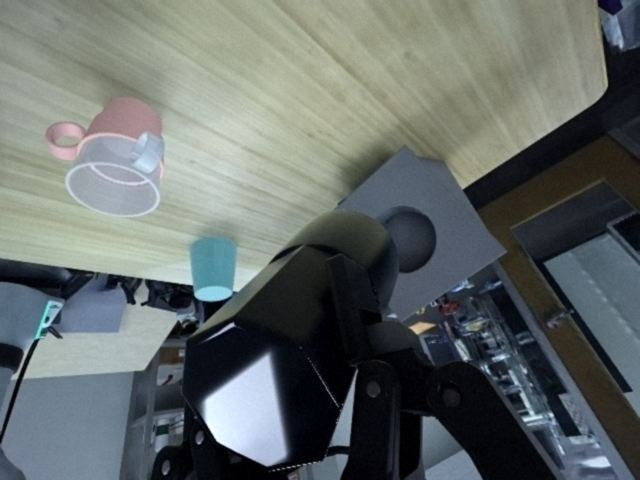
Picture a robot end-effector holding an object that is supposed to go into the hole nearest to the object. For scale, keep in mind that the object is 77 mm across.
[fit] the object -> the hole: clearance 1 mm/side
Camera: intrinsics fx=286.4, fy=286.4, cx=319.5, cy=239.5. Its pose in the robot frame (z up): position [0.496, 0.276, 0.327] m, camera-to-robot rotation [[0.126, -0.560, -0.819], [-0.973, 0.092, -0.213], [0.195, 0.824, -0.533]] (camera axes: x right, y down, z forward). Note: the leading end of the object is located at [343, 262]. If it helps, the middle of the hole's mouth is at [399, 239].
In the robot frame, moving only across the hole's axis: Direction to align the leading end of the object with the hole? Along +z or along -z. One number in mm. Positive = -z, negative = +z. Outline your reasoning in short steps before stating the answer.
Move right ≈ 7.6 mm, along [0.52, -0.76, 0.39]
Move toward the bottom of the picture ≈ -28.0 mm, along [-0.48, 0.11, 0.87]
z: 7.6 × 0.39 + -28.0 × 0.87 = -21.4 mm
Final answer: 21.4
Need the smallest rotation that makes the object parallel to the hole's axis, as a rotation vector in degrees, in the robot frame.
[-15, 16, 1]
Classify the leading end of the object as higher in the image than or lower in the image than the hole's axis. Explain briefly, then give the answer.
Leading end at [343, 262], hole at [399, 239]
Gap along the axis ≈ 146.9 mm
Pushed straight in, it lands at [393, 263]
Its miss has a component of 23.9 px toward the bottom of the picture
Scale that way ≈ 0.86 px/mm
Offset = 23.9 / 0.86 = 27.8 mm
Final answer: Lower
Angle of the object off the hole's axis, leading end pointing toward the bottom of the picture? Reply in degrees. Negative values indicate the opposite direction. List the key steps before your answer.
Leading end at [343, 262]
50 mm back along its center line: [325, 290]
If it were straight, that would be at [308, 261]
The difference has a component of 29.1 px toward the bottom of the picture
At about 1.79 px/mm, that's 29.1 / 1.79 = 16.3 mm
Its back end leans asin(16.3 / 50) = 19° that way, so its leading end points toward the top of the picture
Final answer: -19
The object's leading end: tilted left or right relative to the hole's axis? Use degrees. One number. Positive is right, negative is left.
-10
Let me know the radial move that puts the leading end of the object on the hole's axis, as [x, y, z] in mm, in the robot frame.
[17.5, -8.9, -21.3]
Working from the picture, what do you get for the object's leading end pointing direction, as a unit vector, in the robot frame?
[-0.59, -0.50, -0.64]
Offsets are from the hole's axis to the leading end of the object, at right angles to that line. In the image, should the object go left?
No
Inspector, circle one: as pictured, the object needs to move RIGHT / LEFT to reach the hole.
Right
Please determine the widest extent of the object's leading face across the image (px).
108
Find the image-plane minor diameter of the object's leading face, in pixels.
99
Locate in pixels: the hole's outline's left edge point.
[367, 240]
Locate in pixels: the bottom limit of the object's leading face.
[347, 311]
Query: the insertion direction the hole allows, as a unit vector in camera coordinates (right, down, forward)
[0.47, 0.08, 0.88]
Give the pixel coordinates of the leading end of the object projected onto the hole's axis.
[353, 223]
